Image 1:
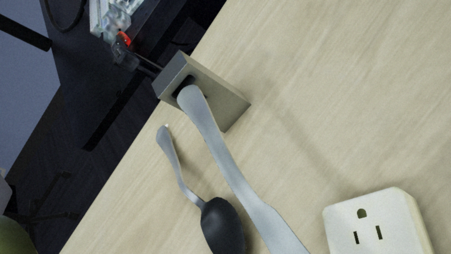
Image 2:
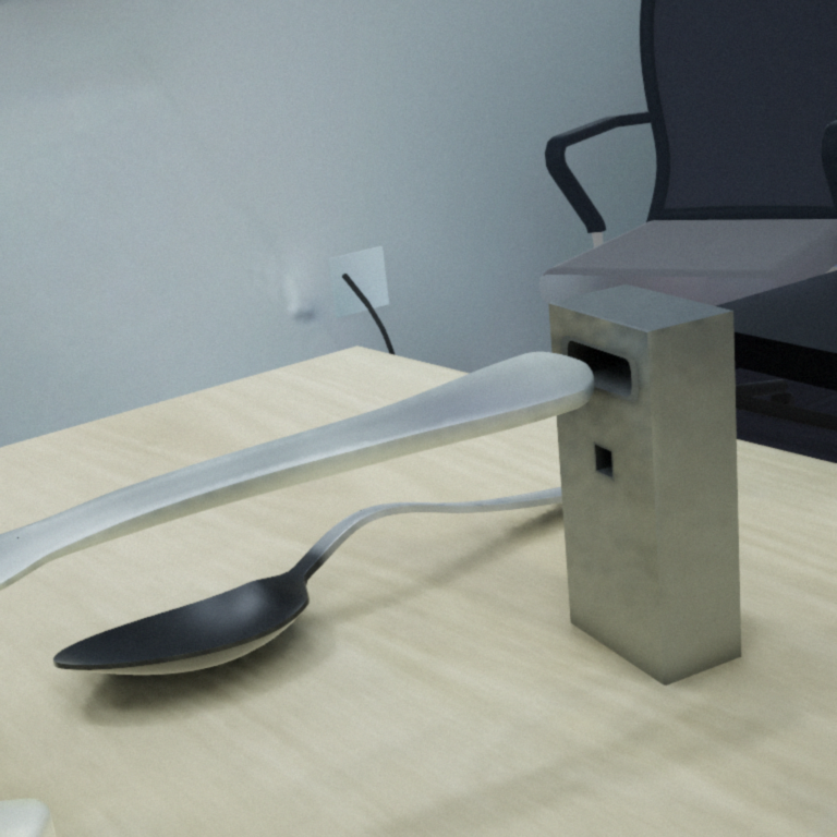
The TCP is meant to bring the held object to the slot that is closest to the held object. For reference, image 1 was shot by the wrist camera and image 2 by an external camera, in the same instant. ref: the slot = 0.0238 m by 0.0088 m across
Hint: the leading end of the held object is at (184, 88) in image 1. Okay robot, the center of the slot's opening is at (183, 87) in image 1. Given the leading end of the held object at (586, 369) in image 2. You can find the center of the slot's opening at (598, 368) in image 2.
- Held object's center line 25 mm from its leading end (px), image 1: (195, 108)
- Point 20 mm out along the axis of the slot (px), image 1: (191, 101)
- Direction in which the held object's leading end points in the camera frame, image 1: [-0.41, -0.63, 0.66]
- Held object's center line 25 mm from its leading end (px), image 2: (485, 401)
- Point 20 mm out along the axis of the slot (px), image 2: (519, 389)
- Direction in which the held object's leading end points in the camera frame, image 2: [0.88, -0.27, 0.38]
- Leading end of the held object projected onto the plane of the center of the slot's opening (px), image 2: (599, 366)
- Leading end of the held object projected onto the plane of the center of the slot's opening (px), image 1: (183, 86)
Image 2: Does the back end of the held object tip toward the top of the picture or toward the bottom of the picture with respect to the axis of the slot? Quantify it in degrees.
Down, 3 deg
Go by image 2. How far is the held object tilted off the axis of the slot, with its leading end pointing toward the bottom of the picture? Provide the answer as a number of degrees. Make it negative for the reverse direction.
-3
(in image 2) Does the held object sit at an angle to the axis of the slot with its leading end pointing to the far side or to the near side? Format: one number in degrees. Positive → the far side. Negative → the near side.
-1
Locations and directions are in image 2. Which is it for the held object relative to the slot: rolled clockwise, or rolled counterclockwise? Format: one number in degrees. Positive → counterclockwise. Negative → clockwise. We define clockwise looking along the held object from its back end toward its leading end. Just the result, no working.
-14
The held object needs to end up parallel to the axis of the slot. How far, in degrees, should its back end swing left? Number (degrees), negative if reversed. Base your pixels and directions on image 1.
1
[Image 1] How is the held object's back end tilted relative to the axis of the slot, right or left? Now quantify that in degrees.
Right, 1 deg
